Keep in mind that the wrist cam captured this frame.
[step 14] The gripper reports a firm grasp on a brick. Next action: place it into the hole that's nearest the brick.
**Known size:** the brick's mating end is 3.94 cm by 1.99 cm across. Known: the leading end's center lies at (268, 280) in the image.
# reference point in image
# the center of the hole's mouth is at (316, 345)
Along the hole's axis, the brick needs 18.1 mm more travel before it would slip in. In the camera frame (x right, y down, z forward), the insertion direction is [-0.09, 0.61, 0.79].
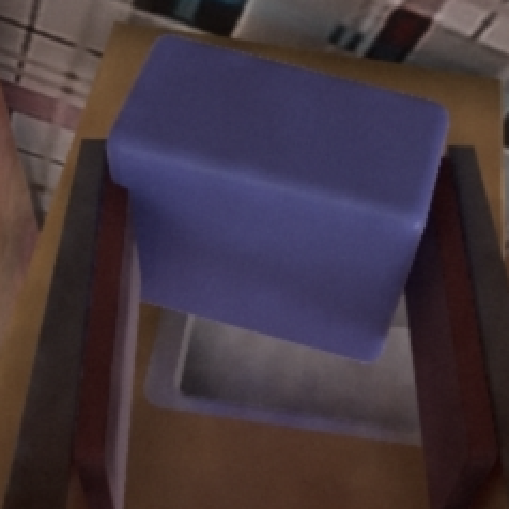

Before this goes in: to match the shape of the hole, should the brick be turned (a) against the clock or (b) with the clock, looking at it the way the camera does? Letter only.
a

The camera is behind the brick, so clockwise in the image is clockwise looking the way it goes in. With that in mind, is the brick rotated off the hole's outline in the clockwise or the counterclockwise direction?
It's rotated off in the clockwise direction.

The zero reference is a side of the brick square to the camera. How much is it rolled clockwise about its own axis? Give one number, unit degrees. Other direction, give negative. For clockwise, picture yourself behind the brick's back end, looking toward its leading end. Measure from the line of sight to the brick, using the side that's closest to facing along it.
11

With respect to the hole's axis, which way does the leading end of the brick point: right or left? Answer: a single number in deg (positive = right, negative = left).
0

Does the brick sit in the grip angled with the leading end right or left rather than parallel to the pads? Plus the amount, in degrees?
0 degrees

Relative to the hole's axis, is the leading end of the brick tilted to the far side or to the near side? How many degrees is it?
3 degrees to the far side

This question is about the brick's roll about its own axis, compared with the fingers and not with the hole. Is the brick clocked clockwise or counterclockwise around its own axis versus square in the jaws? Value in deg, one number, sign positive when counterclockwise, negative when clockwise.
-17
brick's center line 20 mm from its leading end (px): (274, 210)
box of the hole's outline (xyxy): [170, 264, 448, 434]
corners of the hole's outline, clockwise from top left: (199, 264), (448, 301), (444, 434), (170, 393)
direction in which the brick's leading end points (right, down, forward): [-0.07, 0.56, 0.82]
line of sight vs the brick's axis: 29 degrees
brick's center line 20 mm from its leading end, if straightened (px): (277, 203)
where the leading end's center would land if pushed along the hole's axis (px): (261, 337)
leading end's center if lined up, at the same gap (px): (328, 289)
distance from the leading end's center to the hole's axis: 9 mm
